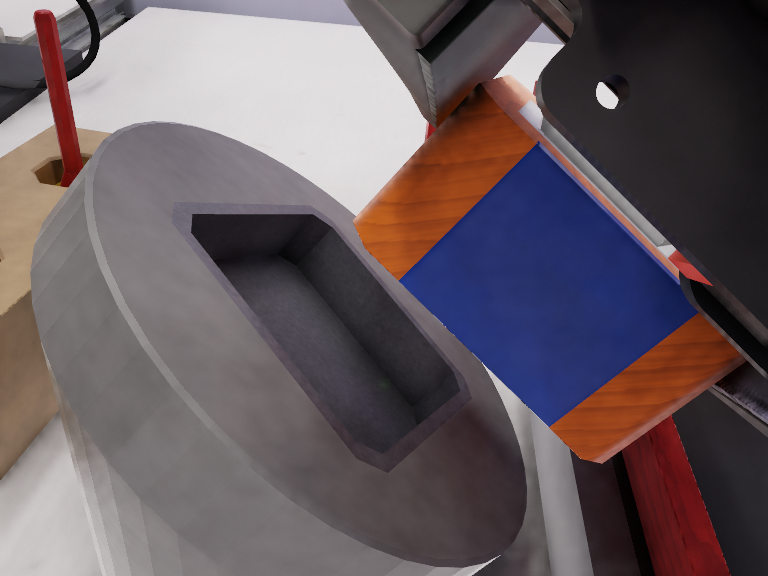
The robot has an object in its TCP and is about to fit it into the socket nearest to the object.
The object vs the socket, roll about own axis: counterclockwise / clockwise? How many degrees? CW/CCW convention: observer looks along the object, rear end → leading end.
14° counterclockwise

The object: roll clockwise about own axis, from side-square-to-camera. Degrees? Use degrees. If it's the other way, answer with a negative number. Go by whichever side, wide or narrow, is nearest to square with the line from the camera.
-9
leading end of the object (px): (493, 297)
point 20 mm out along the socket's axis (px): (398, 255)
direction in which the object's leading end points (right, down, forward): [-0.65, 0.65, 0.40]

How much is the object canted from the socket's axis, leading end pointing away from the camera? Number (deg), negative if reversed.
3

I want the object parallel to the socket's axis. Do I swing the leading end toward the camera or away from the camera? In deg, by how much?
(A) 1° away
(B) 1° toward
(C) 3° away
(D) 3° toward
D

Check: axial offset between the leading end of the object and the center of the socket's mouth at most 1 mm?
no
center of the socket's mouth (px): (341, 312)
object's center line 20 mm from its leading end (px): (564, 232)

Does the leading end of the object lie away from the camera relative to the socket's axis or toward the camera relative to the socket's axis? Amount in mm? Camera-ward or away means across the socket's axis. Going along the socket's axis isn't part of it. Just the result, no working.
6.6 mm toward
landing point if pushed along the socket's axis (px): (393, 386)
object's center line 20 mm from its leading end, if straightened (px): (565, 232)

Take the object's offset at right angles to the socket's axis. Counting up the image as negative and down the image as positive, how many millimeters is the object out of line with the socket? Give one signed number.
+20.7 mm

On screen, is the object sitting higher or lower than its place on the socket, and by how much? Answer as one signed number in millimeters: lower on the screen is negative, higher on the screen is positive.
-20.7 mm
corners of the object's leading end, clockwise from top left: (342, 227), (419, 171), (594, 343), (601, 480)
